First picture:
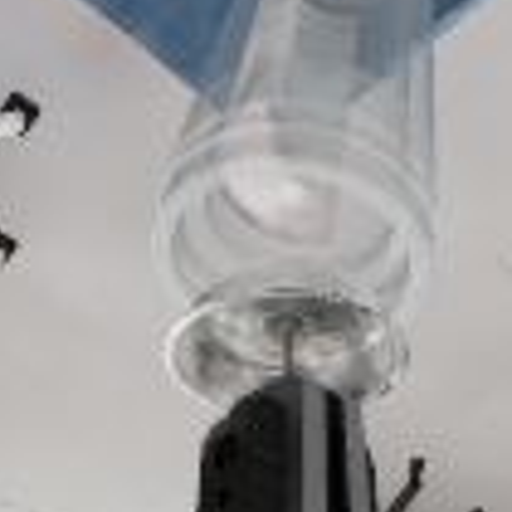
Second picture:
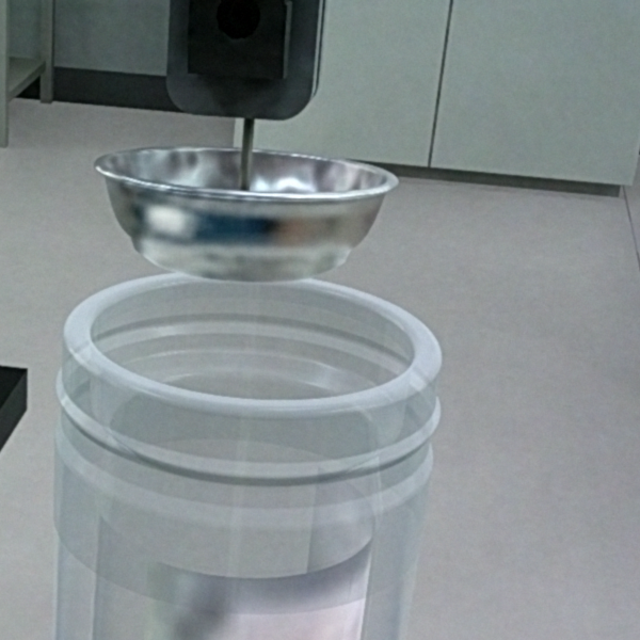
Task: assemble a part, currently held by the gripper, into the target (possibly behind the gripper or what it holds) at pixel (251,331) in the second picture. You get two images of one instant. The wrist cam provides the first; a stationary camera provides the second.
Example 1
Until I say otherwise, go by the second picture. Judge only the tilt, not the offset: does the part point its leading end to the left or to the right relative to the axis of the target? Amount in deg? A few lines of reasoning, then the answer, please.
Leading end at (238, 263)
20 mm back along its center line: (248, 134)
If it were straight, that would be at (248, 137)
The difference has a component of 0.9 px to the left
At about 6.5 px/mm, that's 0.9 / 6.5 = 0.1 mm
Its rear end leans asin(0.1 / 20) = 0° that way
So: 0°

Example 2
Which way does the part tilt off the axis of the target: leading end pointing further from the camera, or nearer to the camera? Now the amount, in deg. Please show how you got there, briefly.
If it were straight, the part would be seen about 71° from end-on
It's seen about 79° from end-on
Its rear end leans 79 - 71 = 8° further from the camera, so its leading end points nearer to the camera
So: nearer, 8°

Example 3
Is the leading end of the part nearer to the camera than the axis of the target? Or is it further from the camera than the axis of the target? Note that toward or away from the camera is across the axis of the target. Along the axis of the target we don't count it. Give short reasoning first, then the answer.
The second picture: leading end at (238, 263), target at (251, 331)
The first picture: leading end at (288, 303), target at (290, 271)
Let g be the gap along the axis, d the offset away from the second picture's camera, and s the offset to the right in the second picture
s ≈ -3.1 mm
In the second picture it looks 10.7 mm out along the axis: 0.93 g + 0.36 d = 10.7
In the first picture it looks 0.5 mm across the axis (right is positive): 0.85 d - 0.52 s = 0.5
Solving: g = 12.0 mm, d = -1.3 mm
So: nearer

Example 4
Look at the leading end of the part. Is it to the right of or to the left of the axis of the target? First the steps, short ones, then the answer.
Leading end at (238, 263), target at (251, 331)
Gap along the axis ≈ 11.9 mm
Pushed straight in, it lands at (233, 333)
Its miss has a component of 18.7 px to the left
Scale that way ≈ 6.13 px/mm
Offset = 18.7 / 6.13 = 3.1 mm
So: left
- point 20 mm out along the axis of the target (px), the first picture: (279, 343)
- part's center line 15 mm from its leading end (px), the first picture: (287, 365)
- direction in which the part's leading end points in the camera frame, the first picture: [-0.04, -0.81, 0.58]
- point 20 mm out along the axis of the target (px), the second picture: (262, 212)
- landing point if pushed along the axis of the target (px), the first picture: (294, 261)

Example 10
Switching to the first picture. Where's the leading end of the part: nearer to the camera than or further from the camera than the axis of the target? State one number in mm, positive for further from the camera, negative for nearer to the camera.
-3.3

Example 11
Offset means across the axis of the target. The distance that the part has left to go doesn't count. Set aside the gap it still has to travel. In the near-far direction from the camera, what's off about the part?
It's too near the camera.

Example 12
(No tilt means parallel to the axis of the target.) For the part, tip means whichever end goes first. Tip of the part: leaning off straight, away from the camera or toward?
Toward

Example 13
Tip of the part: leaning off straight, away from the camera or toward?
Toward
